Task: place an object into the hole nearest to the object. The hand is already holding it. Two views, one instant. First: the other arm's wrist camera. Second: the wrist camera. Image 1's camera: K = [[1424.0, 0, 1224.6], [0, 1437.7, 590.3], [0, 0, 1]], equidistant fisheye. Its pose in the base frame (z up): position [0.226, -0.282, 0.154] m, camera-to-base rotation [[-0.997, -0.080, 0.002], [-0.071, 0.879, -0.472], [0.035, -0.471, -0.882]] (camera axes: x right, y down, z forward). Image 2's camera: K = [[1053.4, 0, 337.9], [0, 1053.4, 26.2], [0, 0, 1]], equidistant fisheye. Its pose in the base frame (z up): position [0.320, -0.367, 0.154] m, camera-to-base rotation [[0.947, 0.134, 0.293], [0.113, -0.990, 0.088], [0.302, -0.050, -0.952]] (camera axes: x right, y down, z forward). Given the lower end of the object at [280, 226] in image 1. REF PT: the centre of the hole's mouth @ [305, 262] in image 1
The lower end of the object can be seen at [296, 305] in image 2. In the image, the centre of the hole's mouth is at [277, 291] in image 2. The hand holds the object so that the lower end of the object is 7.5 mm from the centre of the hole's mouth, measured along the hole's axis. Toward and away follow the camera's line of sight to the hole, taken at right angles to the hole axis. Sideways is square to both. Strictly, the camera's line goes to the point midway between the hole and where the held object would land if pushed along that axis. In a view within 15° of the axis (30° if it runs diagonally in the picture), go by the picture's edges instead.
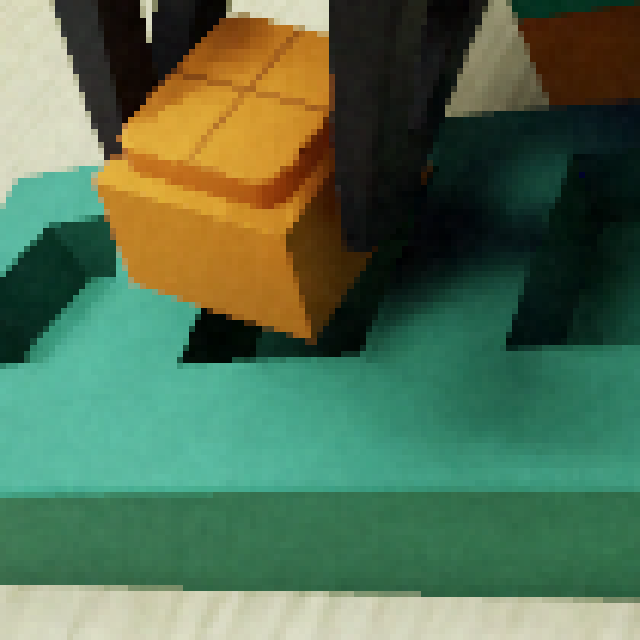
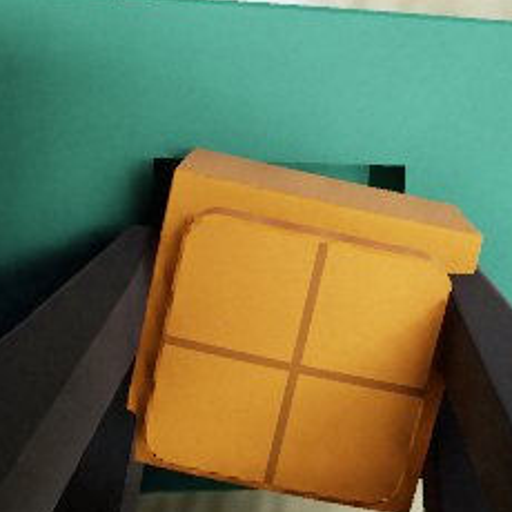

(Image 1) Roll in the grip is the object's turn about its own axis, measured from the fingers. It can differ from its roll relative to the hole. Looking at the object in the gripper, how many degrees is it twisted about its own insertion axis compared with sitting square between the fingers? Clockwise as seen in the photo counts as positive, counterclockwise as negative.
10°
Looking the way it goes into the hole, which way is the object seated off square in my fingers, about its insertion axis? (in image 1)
Clockwise
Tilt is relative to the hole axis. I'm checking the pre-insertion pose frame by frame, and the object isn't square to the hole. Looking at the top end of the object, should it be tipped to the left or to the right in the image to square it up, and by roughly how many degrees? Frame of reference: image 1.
To the left, about 13°
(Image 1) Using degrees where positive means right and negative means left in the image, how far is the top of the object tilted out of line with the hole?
13°
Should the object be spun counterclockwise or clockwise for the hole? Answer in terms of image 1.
Counterclockwise
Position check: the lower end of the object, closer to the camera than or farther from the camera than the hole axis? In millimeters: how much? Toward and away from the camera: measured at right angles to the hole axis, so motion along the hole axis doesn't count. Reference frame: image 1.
Farther, 0.4 mm
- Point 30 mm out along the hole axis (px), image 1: [208, 108]
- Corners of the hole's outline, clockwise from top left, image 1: [259, 184], [439, 164], [360, 355], [175, 365]
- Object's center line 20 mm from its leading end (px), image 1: [252, 114]
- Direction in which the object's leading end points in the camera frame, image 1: [-0.30, 0.50, 0.81]
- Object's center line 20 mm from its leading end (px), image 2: [295, 355]
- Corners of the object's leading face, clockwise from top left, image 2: [194, 146], [456, 204], [394, 450], [141, 396]
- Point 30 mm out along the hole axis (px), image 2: [353, 348]
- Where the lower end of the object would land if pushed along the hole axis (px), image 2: [280, 293]
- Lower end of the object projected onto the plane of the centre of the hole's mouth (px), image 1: [303, 261]
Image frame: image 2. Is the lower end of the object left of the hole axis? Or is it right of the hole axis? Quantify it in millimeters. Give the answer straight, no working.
Right, 0.3 mm
